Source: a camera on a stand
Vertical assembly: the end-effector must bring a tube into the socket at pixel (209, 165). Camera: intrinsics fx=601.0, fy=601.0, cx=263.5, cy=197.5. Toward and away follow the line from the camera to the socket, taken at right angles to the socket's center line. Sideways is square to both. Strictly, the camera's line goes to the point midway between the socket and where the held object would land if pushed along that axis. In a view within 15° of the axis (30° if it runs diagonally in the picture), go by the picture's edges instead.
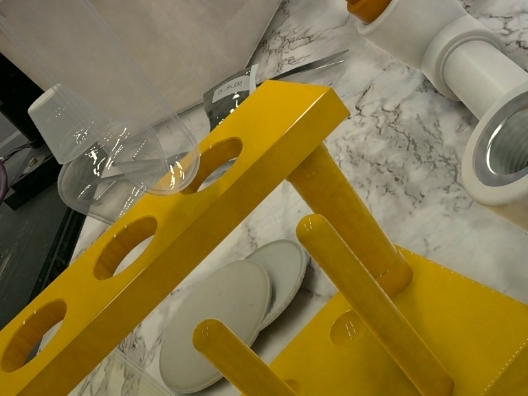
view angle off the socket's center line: 68 degrees
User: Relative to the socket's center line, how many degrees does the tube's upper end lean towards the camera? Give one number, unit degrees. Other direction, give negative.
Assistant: -8
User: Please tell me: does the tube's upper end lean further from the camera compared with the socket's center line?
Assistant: yes
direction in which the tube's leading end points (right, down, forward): [0.57, 0.75, 0.33]
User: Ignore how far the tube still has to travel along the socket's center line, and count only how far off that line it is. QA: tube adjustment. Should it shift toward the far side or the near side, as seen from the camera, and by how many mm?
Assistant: Far side, 10.1 mm
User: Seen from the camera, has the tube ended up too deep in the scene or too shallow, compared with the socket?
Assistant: Too shallow
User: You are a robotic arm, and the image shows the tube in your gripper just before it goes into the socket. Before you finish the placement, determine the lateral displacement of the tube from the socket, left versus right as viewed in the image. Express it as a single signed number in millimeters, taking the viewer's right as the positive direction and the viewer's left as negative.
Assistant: -8.7 mm
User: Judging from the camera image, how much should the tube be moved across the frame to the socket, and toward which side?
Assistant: 8.7 mm toward the right
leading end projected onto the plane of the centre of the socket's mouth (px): (194, 197)
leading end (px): (185, 186)
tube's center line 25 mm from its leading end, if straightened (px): (119, 114)
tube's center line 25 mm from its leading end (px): (122, 109)
